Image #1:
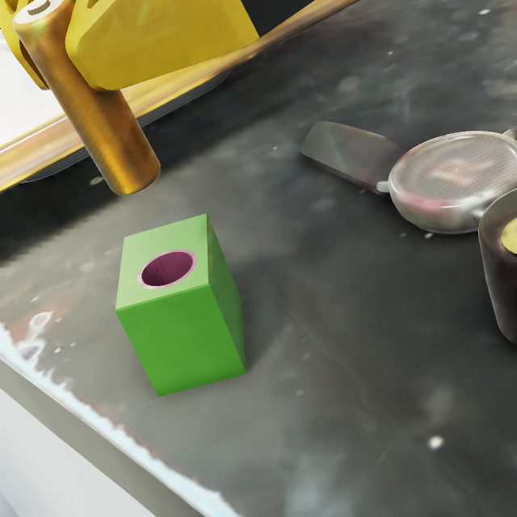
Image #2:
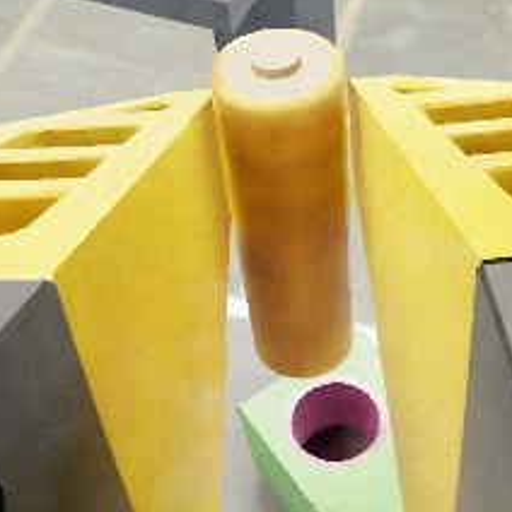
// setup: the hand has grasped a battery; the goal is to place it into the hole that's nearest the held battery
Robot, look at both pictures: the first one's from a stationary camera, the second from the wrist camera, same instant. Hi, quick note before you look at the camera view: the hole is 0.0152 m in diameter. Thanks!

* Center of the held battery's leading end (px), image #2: [304, 340]

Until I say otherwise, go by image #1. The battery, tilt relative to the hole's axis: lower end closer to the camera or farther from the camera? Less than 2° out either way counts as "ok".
Farther

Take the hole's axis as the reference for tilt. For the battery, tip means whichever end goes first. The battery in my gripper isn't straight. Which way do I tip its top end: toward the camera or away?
Away from the camera.
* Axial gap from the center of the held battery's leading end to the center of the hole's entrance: 30 mm
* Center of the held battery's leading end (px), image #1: [136, 178]
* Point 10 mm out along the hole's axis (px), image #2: [334, 398]
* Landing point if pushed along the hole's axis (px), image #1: [176, 270]
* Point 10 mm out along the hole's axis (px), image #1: [154, 240]

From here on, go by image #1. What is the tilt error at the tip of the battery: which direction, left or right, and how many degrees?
Right, 5.4°

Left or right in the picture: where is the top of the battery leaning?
Left
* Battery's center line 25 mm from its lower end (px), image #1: [91, 98]
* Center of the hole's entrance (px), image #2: [335, 421]

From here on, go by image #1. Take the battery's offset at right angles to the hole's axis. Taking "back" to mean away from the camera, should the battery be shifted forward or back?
back
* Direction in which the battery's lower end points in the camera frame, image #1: [0.34, 0.70, 0.63]
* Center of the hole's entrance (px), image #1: [167, 268]
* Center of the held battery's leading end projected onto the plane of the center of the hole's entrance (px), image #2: [314, 421]

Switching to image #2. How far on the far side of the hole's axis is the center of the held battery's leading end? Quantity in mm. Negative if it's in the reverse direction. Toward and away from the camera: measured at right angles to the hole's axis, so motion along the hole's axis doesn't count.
0
